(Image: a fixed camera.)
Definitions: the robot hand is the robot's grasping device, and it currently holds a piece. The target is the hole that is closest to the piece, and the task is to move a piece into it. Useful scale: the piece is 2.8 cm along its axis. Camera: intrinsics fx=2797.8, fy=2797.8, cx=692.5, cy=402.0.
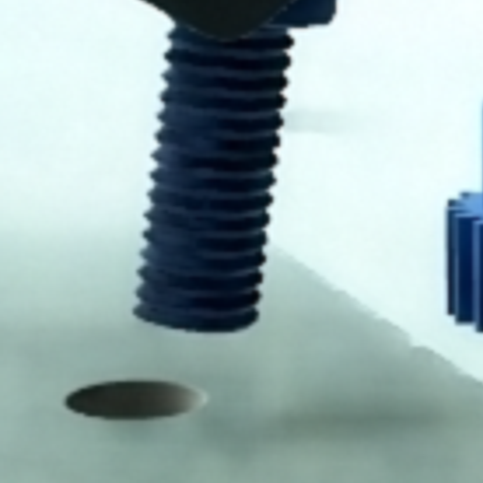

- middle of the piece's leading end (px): [195, 316]
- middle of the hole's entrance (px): [136, 398]
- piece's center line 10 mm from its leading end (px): [213, 166]
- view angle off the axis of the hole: 74 degrees
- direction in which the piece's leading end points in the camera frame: [-0.17, 0.95, 0.26]
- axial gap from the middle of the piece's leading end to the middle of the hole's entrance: 6.1 mm
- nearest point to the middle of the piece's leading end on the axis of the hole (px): [133, 308]
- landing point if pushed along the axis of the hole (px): [197, 406]
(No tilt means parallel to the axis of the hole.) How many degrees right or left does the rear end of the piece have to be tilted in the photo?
8° left.
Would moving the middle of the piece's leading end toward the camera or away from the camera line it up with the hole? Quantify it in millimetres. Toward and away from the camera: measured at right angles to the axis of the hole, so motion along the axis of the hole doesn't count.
2.4 mm away
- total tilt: 8 degrees
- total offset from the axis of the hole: 4.6 mm
